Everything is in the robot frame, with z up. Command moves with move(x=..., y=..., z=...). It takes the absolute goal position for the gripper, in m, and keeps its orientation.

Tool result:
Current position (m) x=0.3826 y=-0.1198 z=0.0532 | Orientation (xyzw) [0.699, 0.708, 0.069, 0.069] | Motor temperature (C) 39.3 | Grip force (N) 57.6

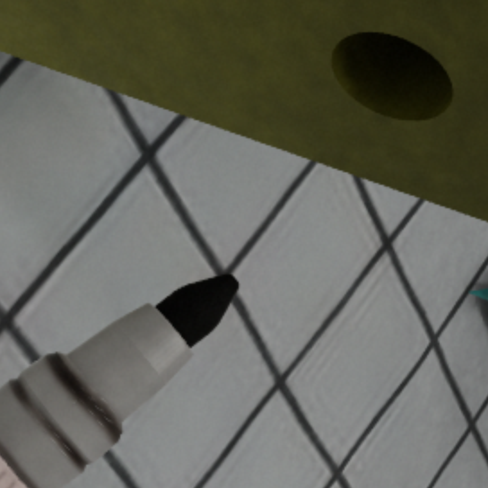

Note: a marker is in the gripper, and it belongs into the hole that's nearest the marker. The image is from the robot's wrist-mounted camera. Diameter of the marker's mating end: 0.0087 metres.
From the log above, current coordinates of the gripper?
x=0.3826 y=-0.1198 z=0.0532
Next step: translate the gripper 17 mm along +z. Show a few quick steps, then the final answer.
Now at x=0.3826 y=-0.1198 z=0.0532
Move by x=0.0000 y=0.0000 z=0.0170
x: 0.3826 + 0.0000 = 0.3826
y: -0.1198 + 0.0000 = -0.1198
z: 0.0532 + 0.0170 = 0.0702
Answer: move(x=0.3826, y=-0.1198, z=0.0702)
